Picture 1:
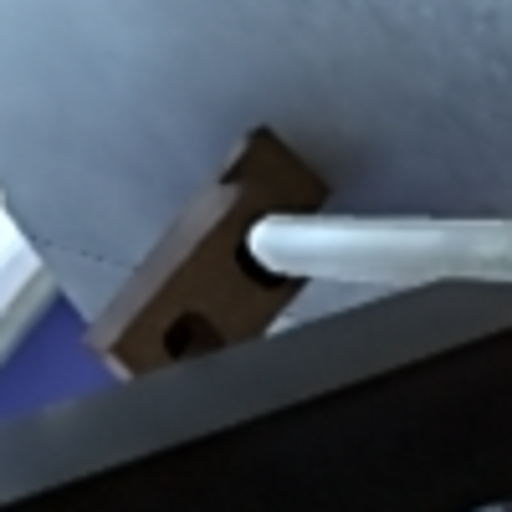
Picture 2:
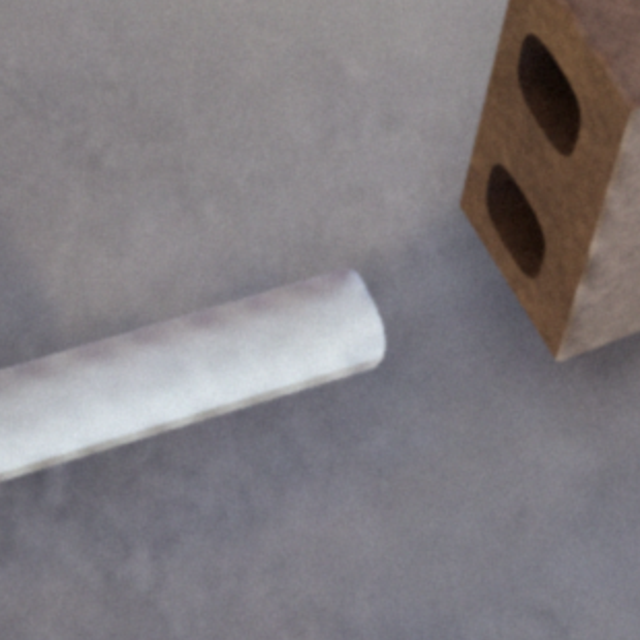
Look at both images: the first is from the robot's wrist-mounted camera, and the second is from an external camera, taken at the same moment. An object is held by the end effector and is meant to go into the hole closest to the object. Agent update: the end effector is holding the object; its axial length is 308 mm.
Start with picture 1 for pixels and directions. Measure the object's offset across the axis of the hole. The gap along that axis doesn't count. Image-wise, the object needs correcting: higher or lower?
Lower
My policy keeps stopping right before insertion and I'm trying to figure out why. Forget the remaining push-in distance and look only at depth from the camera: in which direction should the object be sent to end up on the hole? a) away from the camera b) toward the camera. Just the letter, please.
a
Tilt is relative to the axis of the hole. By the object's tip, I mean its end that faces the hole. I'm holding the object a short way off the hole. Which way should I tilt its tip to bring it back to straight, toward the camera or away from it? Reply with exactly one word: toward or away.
away
